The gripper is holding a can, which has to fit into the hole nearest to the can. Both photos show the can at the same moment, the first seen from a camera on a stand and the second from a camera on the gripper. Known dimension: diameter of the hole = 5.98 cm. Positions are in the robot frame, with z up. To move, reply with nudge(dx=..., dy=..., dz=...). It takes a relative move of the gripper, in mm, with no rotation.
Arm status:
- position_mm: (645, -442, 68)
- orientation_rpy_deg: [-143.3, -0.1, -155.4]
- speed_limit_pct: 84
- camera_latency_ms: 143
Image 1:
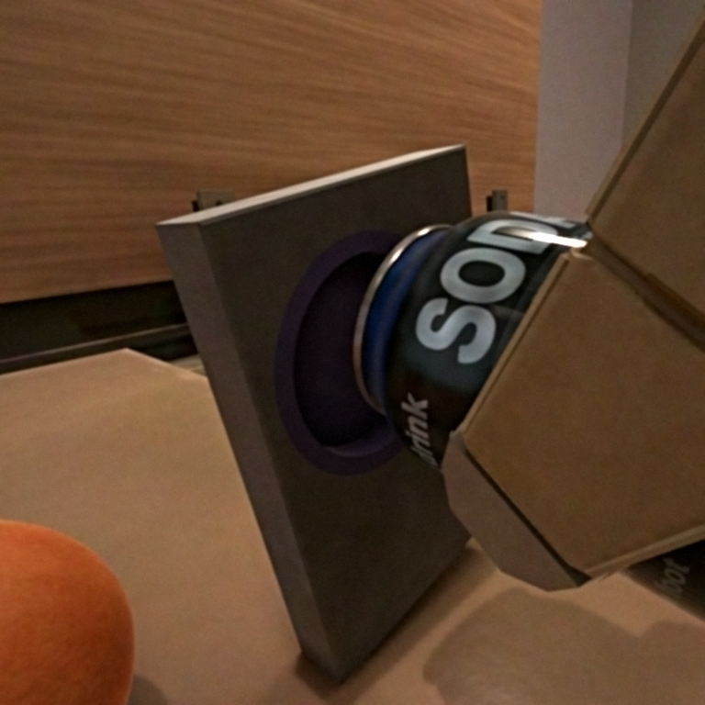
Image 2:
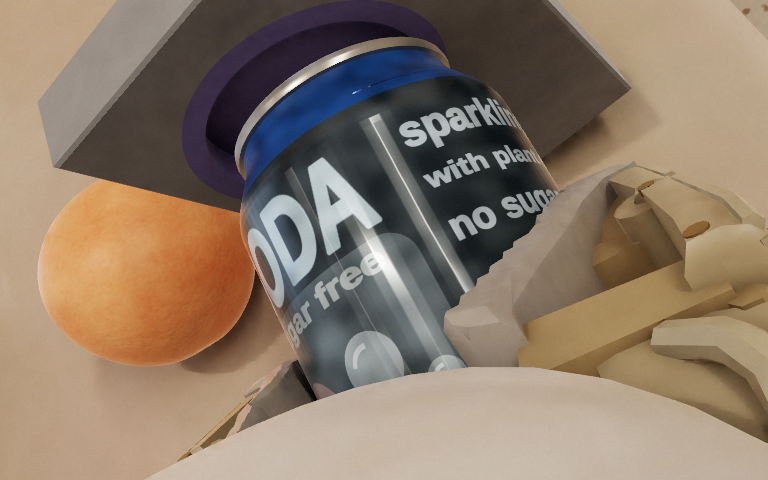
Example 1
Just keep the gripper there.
nudge(dx=0, dy=0, dz=0)
